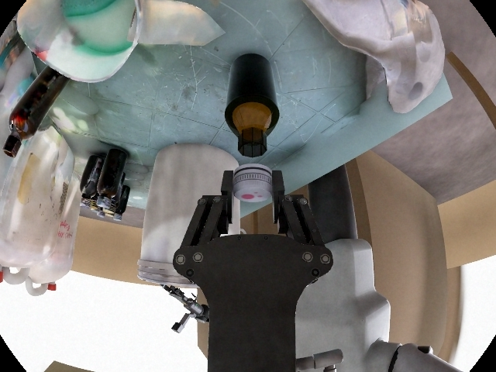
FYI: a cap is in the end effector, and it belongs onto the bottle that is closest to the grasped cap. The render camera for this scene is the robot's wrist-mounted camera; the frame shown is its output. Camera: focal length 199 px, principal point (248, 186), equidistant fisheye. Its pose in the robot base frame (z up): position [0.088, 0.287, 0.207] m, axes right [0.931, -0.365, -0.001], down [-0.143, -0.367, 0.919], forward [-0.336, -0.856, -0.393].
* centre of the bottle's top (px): (252, 150)
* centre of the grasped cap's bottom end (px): (252, 173)
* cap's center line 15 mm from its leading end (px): (252, 191)
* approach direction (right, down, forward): [0.00, -0.92, 0.39]
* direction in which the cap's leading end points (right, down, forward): [0.01, -0.90, 0.43]
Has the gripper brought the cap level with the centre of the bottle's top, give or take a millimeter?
no
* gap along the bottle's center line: 0.0205 m
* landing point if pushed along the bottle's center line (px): (252, 151)
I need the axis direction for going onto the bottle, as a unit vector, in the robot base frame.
[0.00, 0.00, -1.00]
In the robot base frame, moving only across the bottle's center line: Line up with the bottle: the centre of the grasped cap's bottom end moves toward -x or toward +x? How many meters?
+x, 0.0004 m
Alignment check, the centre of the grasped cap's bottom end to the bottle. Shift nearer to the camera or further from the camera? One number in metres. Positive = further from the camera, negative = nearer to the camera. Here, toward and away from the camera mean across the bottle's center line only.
-0.0017
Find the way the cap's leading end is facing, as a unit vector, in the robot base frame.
[-0.01, -0.04, -1.00]
